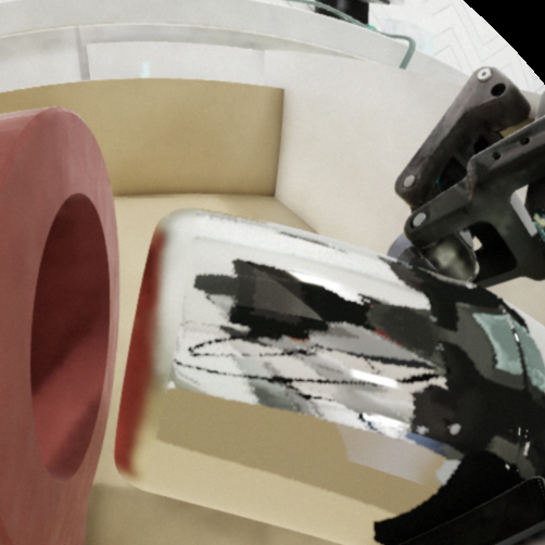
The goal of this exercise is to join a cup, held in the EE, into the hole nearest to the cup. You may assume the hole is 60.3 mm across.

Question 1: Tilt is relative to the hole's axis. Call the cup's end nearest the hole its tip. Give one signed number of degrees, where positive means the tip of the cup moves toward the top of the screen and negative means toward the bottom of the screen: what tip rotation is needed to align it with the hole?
-6
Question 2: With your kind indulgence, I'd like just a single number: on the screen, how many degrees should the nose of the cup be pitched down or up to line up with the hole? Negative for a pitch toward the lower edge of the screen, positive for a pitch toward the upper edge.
-6°
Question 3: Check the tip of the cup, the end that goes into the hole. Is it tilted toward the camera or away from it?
Toward the camera
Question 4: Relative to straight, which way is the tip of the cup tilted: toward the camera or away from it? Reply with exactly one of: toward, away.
toward
